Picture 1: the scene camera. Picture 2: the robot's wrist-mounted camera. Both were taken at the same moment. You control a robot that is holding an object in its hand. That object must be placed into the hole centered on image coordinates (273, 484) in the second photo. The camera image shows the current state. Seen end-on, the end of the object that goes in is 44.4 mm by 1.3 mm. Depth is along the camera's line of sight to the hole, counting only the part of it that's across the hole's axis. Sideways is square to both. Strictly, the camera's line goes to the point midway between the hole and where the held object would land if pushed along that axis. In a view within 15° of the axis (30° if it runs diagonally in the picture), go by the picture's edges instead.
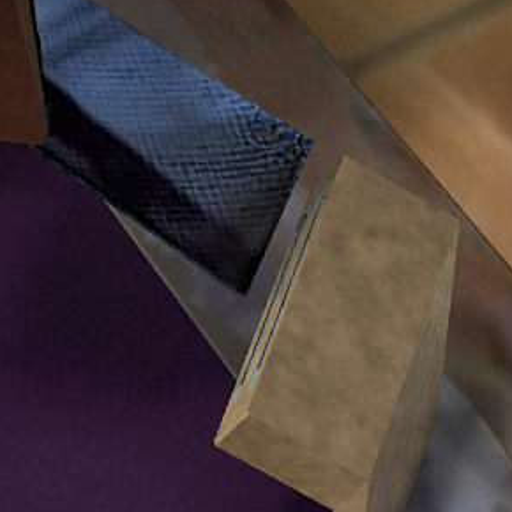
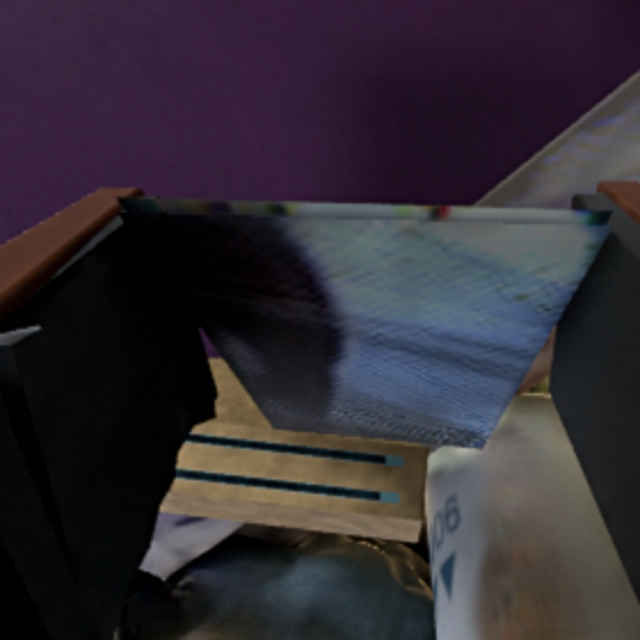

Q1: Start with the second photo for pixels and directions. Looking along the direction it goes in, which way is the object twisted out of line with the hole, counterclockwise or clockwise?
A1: It's twisted 2° counterclockwise out of line.

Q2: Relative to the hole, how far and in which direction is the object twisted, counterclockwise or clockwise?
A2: It's twisted 2° counterclockwise.

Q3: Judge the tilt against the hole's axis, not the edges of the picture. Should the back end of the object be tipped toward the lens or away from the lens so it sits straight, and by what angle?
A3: Away from the lens, 5°

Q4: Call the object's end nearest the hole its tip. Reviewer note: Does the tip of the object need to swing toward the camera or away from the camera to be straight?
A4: The tip needs to swing 5° toward the camera.

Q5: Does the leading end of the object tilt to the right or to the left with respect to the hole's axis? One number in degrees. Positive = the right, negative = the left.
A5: +2

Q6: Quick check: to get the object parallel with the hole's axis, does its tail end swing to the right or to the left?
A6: Right

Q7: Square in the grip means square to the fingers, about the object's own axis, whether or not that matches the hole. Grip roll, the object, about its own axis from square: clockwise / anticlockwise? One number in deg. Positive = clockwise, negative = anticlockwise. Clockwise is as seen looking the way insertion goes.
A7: +7

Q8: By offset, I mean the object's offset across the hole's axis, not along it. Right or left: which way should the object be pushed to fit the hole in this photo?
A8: It should be pushed to the left.
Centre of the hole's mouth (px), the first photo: (290, 281)
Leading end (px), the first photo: (281, 220)
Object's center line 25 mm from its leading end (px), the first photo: (183, 154)
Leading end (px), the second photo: (378, 437)
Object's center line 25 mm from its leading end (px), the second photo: (377, 407)
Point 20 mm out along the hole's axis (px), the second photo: (254, 457)
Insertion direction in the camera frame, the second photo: [-0.04, 0.50, 0.87]
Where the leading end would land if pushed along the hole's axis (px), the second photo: (379, 442)
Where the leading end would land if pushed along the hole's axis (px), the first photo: (295, 228)

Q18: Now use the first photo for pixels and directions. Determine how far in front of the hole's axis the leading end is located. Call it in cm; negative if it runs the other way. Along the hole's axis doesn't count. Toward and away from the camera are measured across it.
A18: -2.1

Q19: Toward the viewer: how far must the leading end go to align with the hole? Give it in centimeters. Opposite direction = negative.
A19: +2.1

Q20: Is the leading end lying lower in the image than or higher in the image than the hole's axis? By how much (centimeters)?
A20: 1.0 cm higher

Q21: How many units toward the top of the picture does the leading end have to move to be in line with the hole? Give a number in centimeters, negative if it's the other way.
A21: -1.0
